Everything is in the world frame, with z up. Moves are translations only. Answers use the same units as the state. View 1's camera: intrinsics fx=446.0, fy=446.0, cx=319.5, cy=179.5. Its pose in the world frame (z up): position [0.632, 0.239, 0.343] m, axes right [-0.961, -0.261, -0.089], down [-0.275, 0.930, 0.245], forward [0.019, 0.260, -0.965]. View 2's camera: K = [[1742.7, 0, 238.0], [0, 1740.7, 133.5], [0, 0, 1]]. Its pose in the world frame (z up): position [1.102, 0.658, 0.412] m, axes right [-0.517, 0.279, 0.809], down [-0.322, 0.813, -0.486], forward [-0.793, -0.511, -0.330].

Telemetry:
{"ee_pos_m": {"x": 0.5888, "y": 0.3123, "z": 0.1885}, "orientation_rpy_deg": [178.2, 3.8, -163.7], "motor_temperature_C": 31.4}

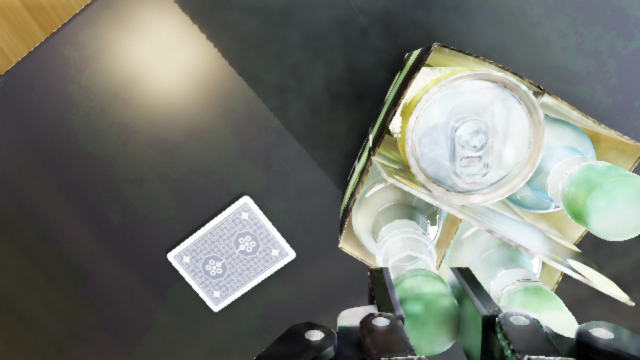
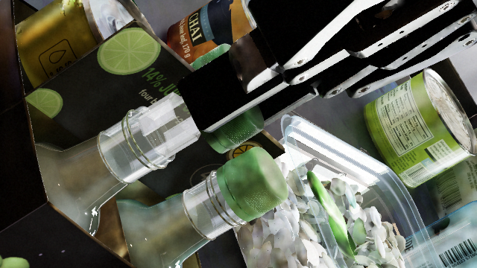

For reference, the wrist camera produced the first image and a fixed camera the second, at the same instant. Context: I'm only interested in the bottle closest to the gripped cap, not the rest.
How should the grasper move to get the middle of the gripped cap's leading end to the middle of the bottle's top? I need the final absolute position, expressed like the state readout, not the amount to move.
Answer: {"x": 0.5926, "y": 0.3063, "z": 0.1832}
